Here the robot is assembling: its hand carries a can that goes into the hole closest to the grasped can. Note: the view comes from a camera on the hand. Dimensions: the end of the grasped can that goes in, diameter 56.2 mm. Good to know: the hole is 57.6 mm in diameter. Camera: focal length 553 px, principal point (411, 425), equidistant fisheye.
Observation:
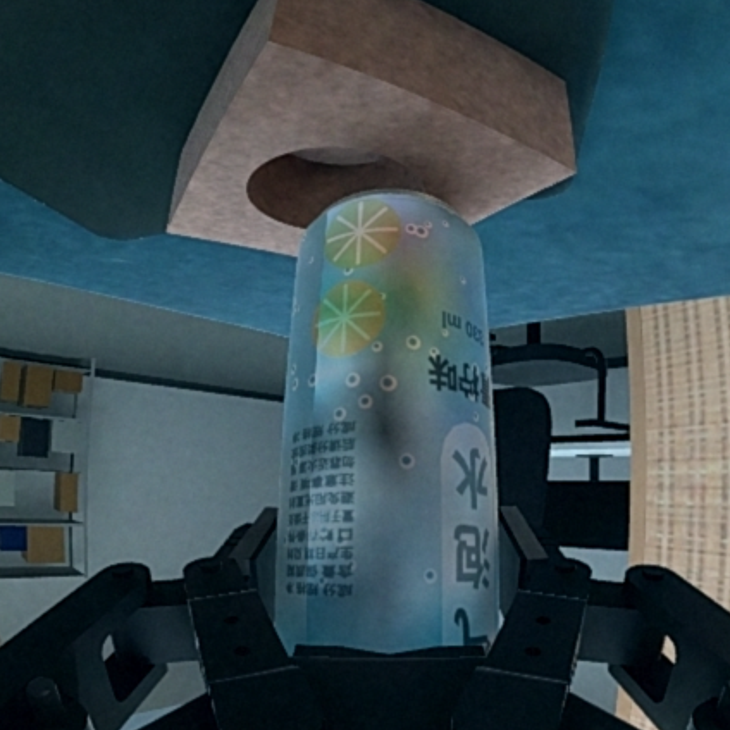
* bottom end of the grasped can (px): (390, 238)
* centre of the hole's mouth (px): (335, 195)
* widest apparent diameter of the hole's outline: 178 px
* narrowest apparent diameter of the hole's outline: 85 px
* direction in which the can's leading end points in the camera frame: [0.00, -0.96, 0.29]
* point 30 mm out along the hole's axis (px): (329, 282)
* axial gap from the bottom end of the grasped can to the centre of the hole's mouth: 14 mm
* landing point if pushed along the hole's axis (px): (391, 197)
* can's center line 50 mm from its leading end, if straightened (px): (385, 397)
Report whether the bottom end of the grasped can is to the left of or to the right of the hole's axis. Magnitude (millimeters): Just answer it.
right, 18 mm
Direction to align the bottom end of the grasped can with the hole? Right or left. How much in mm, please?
left, 18 mm
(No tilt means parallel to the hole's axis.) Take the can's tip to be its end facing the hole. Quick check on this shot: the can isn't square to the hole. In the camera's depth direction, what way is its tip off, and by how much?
Away from the camera, 12°
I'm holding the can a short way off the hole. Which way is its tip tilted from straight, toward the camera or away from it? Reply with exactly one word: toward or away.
away
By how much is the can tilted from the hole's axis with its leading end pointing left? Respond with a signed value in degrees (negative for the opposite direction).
0
